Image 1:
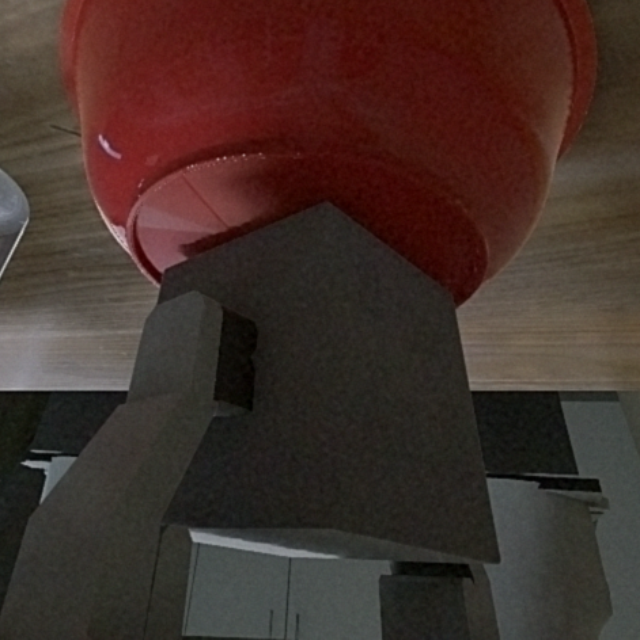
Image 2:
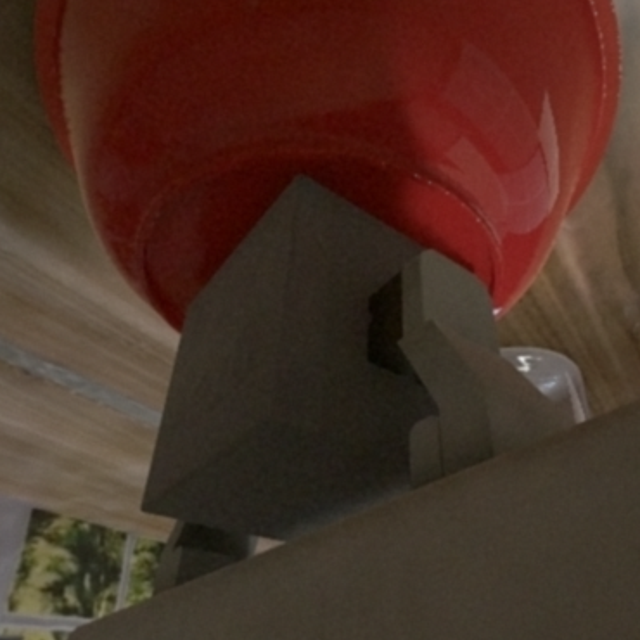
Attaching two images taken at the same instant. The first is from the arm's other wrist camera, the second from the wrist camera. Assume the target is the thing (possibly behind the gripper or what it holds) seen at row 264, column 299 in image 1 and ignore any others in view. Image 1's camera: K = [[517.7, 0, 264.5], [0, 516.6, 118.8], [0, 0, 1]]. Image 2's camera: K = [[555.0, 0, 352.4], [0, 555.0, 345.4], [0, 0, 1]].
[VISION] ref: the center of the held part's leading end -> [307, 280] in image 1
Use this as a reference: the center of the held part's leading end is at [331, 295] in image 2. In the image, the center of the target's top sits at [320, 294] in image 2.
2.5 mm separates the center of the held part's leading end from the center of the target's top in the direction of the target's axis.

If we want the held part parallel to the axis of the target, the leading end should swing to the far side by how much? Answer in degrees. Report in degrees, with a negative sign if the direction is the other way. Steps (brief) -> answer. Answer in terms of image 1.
If it were straight, the held part would be seen about 63° from end-on
It's seen about 64° from end-on
Its tail end leans 64 - 63 = 1° to the far side, so its leading end points to the near side
So: 1

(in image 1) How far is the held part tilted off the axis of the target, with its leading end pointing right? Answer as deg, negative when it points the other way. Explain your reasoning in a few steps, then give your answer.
Leading end at [307, 280]
50 mm back along its center line: [304, 523]
If it were straight, that would be at [292, 521]
The difference has a component of 11.7 px right
At about 5.23 px/mm, that's 11.7 / 5.23 = 2.2 mm
Its tail end leans asin(2.2 / 50) = 3° that way, so its leading end points left
So: -3

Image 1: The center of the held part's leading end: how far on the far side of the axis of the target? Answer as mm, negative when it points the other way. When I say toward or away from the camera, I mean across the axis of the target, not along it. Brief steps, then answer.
Image 1: leading end at [307, 280], target at [299, 264]
Image 2: leading end at [331, 295], target at [320, 294]
Let g be the gap along the axis, d the offset away from image 1's camera, and s the offset to the right in image 1
s ≈ 2.4 mm
In image 1 it looks 3.9 mm out along the axis: 0.88 g + 0.48 d = 3.9
In image 2 it looks 2.8 mm across the axis (right is positive): 0.96 d - 0.29 s = 2.8
Solving: g = 2.4 mm, d = 3.6 mm
So: 3.6

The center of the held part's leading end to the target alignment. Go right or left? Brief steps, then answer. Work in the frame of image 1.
Leading end at [307, 280], target at [299, 264]
Gap along the axis ≈ 2.5 mm
Pushed straight on, it lands at [308, 271]
Its miss has a component of 9.2 px right
Scale that way ≈ 3.86 px/mm
Offset = 9.2 / 3.86 = 2.4 mm
So: Left

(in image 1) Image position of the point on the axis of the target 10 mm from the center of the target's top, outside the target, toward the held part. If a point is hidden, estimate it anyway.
[296, 301]

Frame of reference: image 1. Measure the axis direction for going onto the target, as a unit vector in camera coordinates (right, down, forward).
[0.12, -0.71, 0.69]

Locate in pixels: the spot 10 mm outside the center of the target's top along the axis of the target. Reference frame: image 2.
[318, 326]

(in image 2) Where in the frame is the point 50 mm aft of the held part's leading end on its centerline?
[322, 489]

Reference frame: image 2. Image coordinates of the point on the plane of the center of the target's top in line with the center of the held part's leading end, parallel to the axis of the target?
[332, 287]
